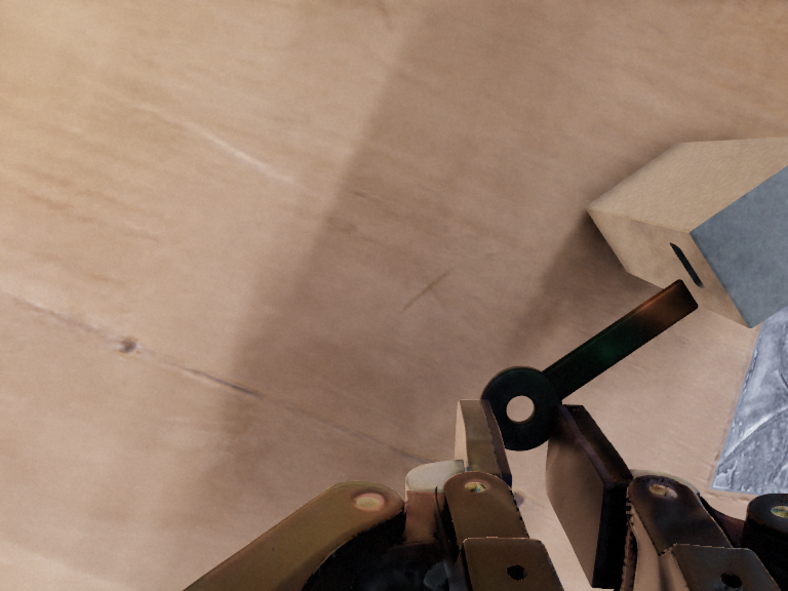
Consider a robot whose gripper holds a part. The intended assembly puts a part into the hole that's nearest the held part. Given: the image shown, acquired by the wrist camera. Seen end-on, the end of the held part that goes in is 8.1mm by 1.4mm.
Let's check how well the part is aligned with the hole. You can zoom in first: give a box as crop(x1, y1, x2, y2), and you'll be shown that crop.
crop(530, 190, 770, 430)
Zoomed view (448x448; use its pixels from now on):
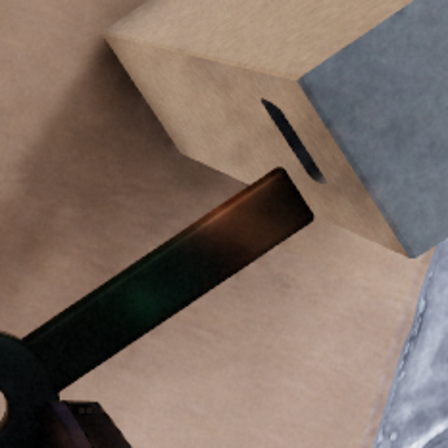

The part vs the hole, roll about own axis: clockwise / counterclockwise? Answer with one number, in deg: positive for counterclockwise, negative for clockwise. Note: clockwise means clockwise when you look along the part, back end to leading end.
-1

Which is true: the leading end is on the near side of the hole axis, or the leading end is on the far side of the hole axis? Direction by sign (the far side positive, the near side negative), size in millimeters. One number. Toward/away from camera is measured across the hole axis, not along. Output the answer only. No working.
-2.9

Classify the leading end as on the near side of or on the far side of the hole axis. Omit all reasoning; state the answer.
Near side

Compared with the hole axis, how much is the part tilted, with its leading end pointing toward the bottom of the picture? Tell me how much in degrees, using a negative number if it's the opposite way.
-1

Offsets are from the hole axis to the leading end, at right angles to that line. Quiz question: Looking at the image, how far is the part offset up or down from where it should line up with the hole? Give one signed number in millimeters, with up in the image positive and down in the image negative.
-5.2 mm

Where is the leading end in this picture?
(300, 191)

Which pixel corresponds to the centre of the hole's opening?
(294, 141)

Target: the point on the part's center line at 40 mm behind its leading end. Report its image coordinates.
(17, 385)

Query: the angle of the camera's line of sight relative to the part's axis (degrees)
79 degrees

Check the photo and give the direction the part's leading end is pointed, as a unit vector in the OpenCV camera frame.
[0.80, -0.58, -0.11]

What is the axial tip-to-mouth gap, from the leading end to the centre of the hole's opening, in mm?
3.6 mm

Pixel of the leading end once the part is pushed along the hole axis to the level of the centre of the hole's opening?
(326, 173)
